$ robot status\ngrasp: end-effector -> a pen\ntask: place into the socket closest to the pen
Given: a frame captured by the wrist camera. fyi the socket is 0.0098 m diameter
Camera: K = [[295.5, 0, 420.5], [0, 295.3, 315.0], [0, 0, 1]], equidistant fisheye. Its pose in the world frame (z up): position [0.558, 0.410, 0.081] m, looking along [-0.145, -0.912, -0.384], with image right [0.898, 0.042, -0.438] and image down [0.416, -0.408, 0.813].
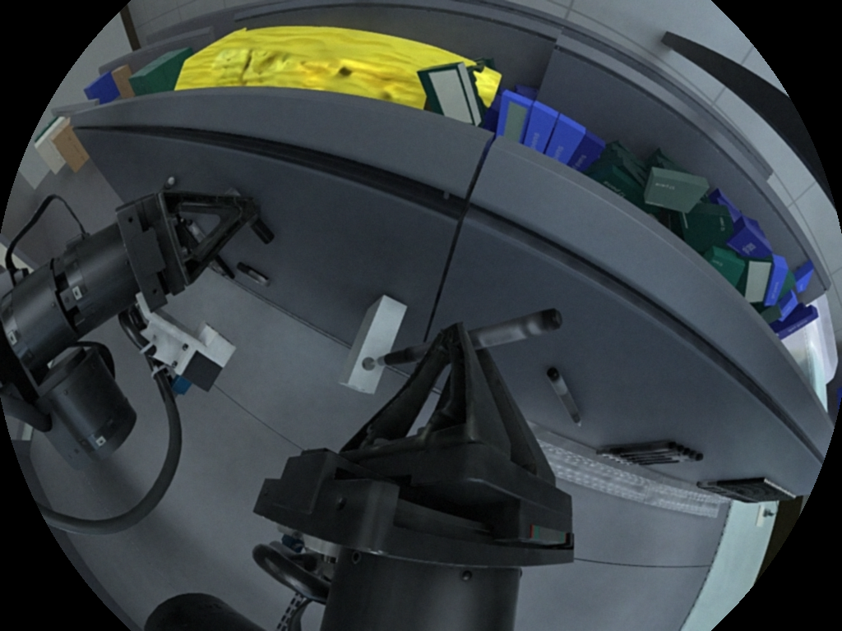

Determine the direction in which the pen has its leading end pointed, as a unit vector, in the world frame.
[-0.58, -0.79, 0.20]
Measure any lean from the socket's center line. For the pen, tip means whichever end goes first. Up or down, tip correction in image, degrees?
Up 4°
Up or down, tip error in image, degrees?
Down 4°
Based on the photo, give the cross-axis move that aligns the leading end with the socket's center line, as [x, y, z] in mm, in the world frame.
[-0.4, 0.2, 0.1]
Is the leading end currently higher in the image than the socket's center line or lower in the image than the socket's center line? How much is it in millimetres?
lower, 0.1 mm
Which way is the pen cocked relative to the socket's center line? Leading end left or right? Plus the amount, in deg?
left, 16°
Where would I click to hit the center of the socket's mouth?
(368, 363)
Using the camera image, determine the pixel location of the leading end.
(370, 363)
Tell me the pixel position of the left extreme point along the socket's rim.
(361, 363)
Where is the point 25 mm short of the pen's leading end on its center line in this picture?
(390, 359)
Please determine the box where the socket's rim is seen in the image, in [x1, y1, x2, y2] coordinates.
[361, 357, 375, 370]
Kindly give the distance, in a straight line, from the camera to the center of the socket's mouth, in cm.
21.2 cm
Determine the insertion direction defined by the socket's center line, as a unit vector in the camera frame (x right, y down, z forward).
[-0.41, 0.20, 0.89]
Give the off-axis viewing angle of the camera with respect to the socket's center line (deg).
14°
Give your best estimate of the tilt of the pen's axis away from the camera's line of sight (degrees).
31°
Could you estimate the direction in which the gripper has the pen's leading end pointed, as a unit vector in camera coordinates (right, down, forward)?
[-0.65, 0.24, 0.72]
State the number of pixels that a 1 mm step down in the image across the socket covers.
1.4
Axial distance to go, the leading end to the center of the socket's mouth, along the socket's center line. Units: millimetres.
Unclear when looking along the axis: roughly 0 to 9 mm. A side view would help.
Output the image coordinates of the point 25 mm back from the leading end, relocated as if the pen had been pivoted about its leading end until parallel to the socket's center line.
(380, 361)
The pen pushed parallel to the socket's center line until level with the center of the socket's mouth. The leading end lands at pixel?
(369, 364)
